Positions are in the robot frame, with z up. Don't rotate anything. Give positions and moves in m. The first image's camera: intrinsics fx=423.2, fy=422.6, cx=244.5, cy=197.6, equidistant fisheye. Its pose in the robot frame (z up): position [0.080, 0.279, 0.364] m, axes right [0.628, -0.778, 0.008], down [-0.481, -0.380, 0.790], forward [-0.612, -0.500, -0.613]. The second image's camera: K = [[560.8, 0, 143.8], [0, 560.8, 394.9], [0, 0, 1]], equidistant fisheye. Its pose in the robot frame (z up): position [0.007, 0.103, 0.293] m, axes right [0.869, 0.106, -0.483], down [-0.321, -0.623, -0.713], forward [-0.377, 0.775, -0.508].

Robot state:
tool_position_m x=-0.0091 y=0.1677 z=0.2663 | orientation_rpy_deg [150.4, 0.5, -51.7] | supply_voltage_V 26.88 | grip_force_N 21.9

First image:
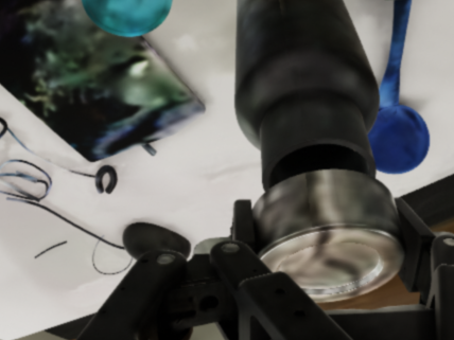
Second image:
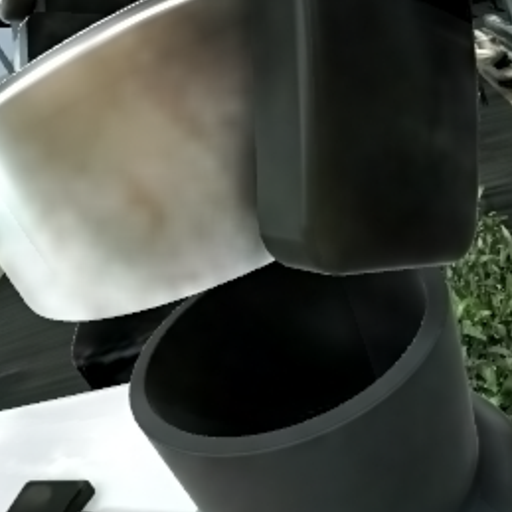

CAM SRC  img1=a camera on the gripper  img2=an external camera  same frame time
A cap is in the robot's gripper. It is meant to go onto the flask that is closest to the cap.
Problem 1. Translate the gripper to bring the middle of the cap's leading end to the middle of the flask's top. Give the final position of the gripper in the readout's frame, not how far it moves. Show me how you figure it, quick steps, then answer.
Now at x=-0.0091 y=0.1677 z=0.2663
Move by x=-0.0006 y=-0.0024 z=-0.0203
x: -0.0091 - 0.0006 = -0.0097
y: 0.1677 - 0.0024 = 0.1653
z: 0.2663 - 0.0203 = 0.2460
=> x=-0.0097 y=0.1653 z=0.2460
